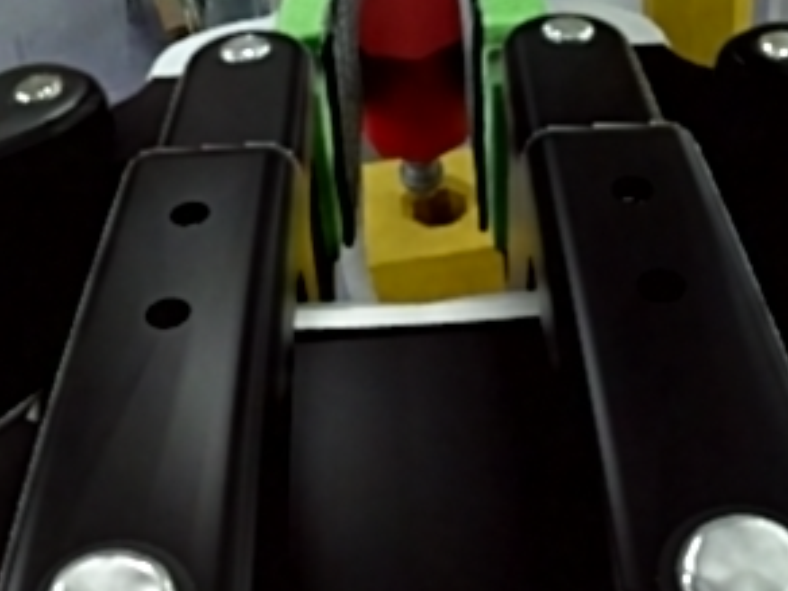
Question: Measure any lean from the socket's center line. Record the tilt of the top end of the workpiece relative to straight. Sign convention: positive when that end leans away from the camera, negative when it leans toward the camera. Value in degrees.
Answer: -11°

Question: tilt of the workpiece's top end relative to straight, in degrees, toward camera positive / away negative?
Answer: +11°

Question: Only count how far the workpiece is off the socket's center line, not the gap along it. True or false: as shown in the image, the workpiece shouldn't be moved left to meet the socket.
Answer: True

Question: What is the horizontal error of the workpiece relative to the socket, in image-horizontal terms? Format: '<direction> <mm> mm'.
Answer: left 2.0 mm

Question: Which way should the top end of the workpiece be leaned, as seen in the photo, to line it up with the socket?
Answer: Left

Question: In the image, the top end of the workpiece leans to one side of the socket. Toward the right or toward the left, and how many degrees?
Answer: Toward the right, 4°
